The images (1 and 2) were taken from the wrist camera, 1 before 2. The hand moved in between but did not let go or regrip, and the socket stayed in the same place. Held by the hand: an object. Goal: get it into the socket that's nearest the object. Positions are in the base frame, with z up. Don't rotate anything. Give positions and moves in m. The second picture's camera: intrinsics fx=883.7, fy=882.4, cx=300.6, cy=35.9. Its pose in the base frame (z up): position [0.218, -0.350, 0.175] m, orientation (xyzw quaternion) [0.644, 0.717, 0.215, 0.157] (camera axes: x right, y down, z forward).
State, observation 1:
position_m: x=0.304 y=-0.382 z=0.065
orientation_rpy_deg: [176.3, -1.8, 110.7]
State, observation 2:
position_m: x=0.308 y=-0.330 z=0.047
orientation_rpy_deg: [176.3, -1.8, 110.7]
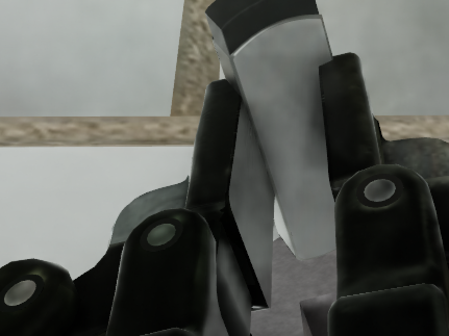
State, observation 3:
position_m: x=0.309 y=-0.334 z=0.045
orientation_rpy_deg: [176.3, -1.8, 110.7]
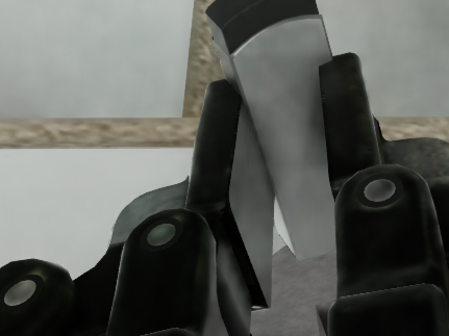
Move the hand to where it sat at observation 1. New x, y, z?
x=0.304 y=-0.382 z=0.065
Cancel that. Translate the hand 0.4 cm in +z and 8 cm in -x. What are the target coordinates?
x=0.229 y=-0.334 z=0.049
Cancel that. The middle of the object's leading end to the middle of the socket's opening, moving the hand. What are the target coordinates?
x=0.332 y=-0.323 z=0.043
